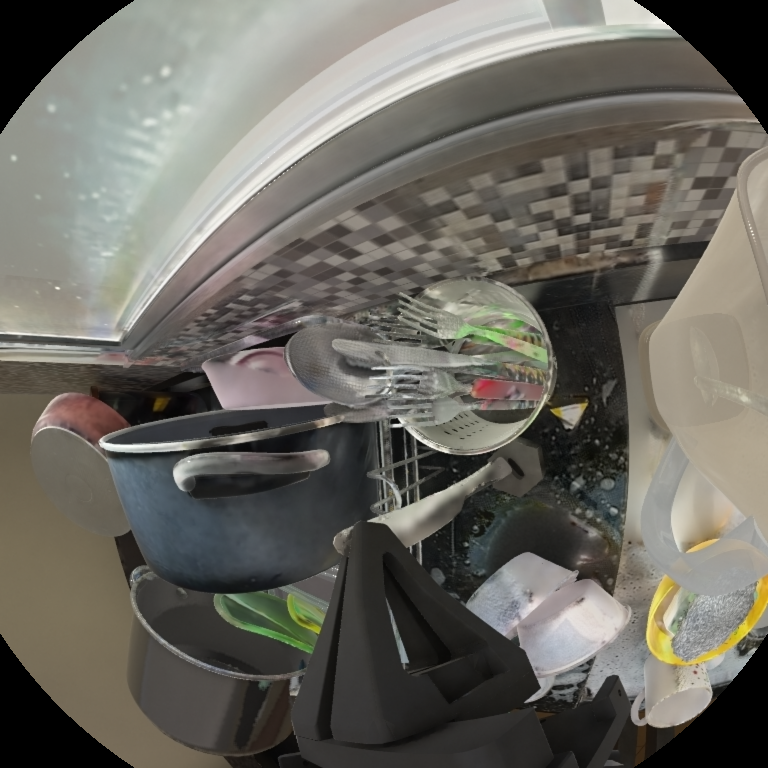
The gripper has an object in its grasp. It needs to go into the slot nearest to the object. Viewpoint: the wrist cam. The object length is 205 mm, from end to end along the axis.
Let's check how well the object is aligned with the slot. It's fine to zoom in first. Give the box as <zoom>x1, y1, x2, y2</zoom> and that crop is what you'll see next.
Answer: <zoom>460, 430, 560, 530</zoom>
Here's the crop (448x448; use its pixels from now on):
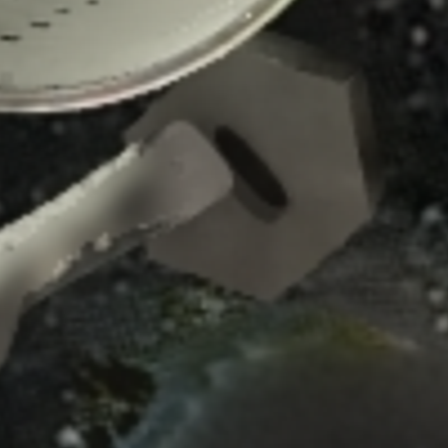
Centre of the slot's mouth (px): (245, 175)
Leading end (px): (210, 150)
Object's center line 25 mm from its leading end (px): (175, 174)
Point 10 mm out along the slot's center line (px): (236, 186)
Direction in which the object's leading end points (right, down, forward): [0.60, 0.06, 0.80]
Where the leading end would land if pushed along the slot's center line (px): (220, 139)

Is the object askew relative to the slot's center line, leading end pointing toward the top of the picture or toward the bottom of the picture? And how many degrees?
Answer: 2° down

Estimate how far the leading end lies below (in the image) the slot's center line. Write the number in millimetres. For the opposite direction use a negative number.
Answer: -7

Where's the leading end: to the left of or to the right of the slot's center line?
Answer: Left

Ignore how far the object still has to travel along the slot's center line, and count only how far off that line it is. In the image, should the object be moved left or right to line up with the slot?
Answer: Right

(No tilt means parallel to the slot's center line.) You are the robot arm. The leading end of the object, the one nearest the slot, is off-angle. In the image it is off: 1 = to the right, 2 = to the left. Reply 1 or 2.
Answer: 1

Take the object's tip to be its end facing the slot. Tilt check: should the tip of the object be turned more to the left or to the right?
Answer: left
